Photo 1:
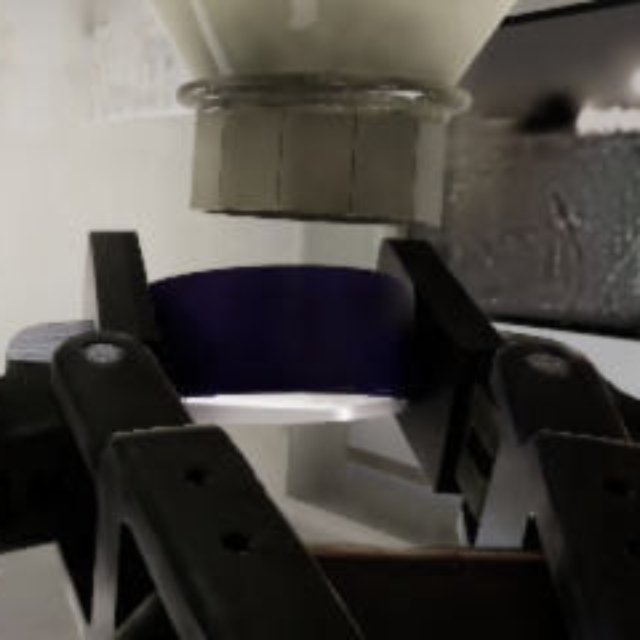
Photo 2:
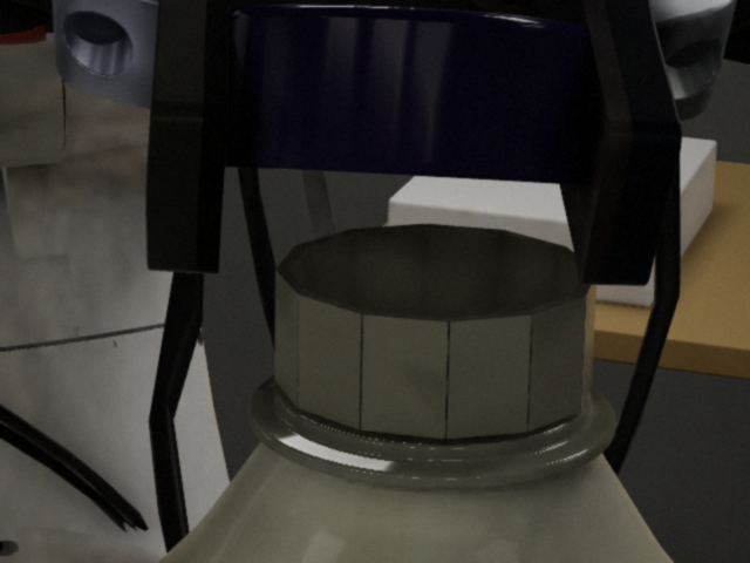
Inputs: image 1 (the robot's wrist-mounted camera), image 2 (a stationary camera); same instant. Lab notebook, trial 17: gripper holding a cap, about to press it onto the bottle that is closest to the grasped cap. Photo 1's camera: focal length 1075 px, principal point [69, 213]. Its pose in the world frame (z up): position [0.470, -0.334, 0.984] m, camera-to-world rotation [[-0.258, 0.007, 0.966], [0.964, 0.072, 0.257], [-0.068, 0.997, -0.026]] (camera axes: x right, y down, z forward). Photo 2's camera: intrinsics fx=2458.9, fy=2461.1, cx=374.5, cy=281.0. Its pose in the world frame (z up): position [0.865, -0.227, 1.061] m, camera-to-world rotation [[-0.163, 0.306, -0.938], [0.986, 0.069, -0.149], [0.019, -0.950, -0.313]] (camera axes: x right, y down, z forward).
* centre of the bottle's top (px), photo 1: [312, 217]
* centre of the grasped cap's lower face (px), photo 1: [267, 294]
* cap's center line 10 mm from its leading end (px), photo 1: [270, 362]
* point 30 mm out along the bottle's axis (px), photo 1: [299, 427]
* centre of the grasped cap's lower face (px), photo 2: [397, 177]
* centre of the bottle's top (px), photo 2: [437, 269]
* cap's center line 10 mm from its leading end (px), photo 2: [401, 83]
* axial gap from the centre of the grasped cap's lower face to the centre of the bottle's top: 11.5 mm
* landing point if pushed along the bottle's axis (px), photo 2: [395, 280]
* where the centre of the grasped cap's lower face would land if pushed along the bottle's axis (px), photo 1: [272, 216]
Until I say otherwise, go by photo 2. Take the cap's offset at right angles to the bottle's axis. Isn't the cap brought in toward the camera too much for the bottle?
Yes
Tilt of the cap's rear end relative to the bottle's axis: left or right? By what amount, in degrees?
1° right
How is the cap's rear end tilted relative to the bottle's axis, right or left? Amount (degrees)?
1° right
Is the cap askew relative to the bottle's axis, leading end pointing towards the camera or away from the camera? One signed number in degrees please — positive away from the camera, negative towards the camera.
-15
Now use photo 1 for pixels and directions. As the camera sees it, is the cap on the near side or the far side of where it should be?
the far side
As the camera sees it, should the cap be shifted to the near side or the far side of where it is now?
the near side
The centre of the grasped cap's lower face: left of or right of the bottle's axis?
left
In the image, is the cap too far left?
Yes
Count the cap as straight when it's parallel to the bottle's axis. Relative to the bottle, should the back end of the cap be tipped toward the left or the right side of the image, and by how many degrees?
Toward the left side, 6 degrees
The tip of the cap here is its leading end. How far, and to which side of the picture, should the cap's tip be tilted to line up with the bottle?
6° to the right
